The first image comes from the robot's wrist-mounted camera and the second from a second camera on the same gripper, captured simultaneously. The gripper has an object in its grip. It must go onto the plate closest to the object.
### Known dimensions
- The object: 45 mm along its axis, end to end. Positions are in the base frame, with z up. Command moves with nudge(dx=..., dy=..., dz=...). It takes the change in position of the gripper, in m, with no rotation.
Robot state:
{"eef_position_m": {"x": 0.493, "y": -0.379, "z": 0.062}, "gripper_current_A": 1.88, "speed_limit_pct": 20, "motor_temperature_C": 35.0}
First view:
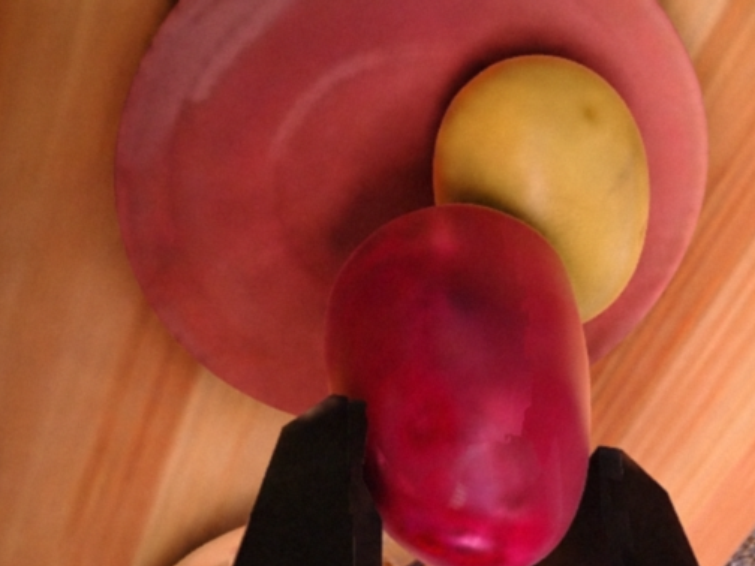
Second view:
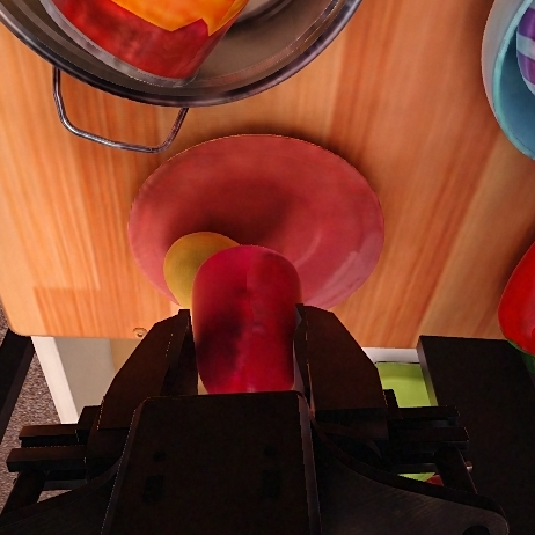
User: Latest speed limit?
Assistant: 20%
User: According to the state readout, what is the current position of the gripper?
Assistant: {"x": 0.493, "y": -0.379, "z": 0.062}
